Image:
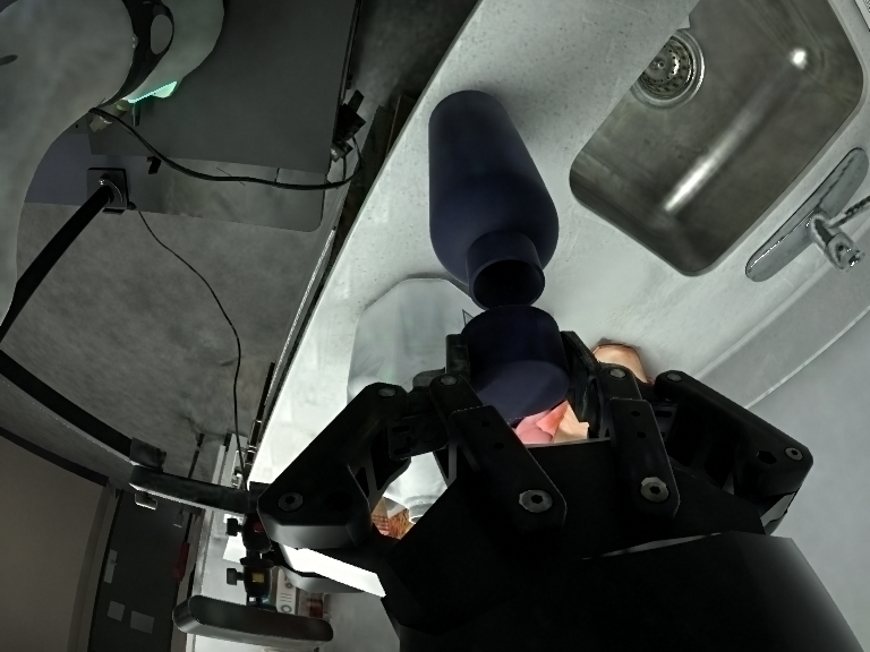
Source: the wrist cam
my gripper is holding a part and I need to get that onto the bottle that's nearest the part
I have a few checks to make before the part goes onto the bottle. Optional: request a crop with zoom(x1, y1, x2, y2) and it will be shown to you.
zoom(370, 240, 580, 450)
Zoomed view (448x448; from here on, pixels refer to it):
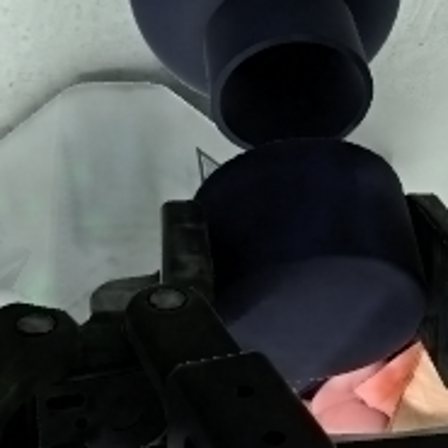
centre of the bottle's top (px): (292, 99)
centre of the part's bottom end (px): (296, 209)
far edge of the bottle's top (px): (303, 156)
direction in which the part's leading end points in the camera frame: [-0.01, -0.75, 0.66]
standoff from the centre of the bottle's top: 31.3 mm
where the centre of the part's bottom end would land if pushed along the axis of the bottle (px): (276, 103)

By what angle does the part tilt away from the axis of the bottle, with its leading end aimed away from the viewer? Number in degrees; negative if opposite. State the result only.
-1

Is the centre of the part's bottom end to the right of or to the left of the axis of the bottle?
left
